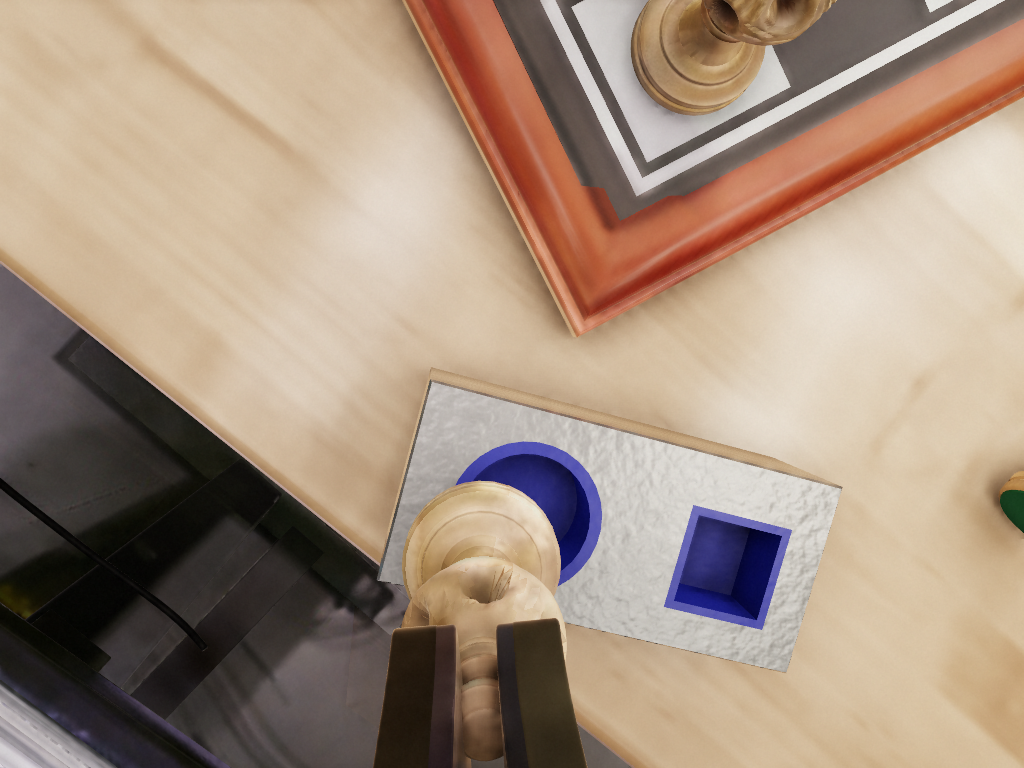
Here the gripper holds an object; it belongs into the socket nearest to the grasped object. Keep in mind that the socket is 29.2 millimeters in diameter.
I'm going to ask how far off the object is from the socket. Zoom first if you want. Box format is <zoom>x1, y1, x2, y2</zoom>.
<zoom>230, 328, 670, 768</zoom>
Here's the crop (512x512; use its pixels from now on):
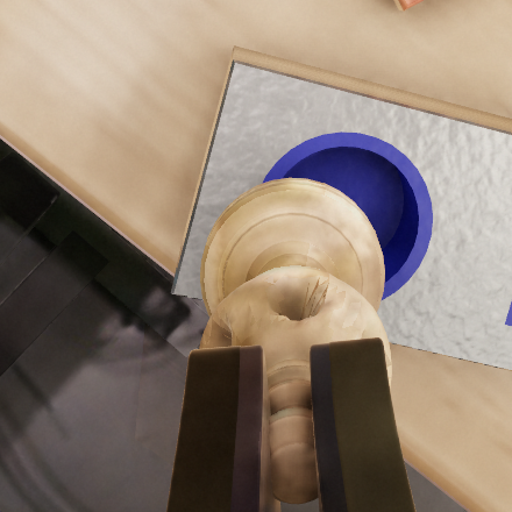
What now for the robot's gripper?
Swing the object's rear end 2.5° right and 4.3° away from the camera, pivoting on its leading end. Move the object 10.6 mm right and 3.9 mm away from the camera. Then guide it straight in.
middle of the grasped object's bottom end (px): [292, 264]
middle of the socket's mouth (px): [343, 222]
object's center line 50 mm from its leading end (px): [291, 387]
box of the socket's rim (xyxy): [267, 147, 418, 296]
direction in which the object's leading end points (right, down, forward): [-0.04, -0.03, 1.00]
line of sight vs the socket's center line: 16.5°
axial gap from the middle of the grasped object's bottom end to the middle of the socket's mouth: 27.1 mm
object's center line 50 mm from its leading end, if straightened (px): [321, 414]
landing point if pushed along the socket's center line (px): [284, 220]
